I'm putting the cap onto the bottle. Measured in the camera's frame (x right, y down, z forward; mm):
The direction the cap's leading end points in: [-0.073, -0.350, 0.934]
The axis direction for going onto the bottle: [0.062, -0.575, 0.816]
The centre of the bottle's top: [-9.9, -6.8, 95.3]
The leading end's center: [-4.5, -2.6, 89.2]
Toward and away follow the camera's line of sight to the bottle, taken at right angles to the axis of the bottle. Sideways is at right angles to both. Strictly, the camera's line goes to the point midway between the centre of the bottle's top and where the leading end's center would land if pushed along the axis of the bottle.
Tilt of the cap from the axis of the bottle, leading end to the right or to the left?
left

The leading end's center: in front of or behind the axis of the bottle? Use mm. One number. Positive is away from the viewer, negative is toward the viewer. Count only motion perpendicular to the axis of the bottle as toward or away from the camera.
-1

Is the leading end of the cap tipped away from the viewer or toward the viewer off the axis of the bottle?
away

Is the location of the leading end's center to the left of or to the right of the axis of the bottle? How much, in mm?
right, 6 mm
